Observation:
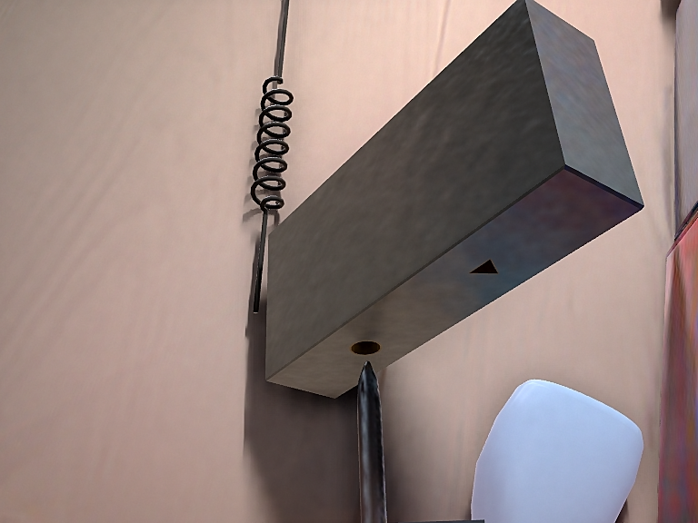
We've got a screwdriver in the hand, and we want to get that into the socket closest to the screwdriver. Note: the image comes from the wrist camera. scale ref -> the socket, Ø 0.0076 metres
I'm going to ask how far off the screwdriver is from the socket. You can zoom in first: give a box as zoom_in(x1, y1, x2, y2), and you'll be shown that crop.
zoom_in(270, 290, 440, 460)
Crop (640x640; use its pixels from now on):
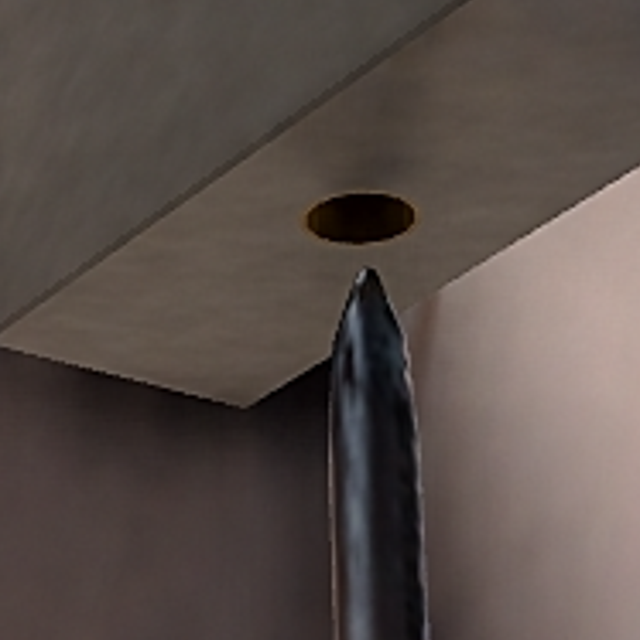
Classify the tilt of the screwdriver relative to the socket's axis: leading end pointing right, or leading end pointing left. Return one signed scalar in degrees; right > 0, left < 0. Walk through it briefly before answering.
Leading end at x=366, y=270
20 mm back along its center line: x=377, y=528
If it were straight, that would be at x=382, y=547
The difference has a component of 3.4 px left
At about 15.49 px/mm, that's 3.4 / 15.49 = 0.2 mm
Its tail end leans asin(0.2 / 20) = 1° that way, so its leading end points right
So: +1
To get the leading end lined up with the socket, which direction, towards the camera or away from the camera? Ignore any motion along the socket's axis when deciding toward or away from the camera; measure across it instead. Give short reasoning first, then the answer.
Leading end at x=366, y=270, socket at x=360, y=219
Gap along the axis ≈ 2.3 mm
Pushed straight in, it lands at x=364, y=240
Its miss has a component of 21.6 px away from the camera
Scale that way ≈ 6.62 px/mm
Offset = 21.6 / 6.62 = 3.3 mm
So: towards
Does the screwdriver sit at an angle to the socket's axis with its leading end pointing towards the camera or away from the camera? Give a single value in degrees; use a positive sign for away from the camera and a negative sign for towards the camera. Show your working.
If it were straight, the screwdriver would be seen about 64° from end-on
It's seen about 56° from end-on
Its tail end leans 64 - 56 = 8° towards the camera, so its leading end points away from the camera
So: +8
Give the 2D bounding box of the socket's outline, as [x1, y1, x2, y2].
[305, 193, 415, 243]
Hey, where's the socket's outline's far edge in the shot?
x=362, y=244
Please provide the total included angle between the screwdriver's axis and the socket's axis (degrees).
8°
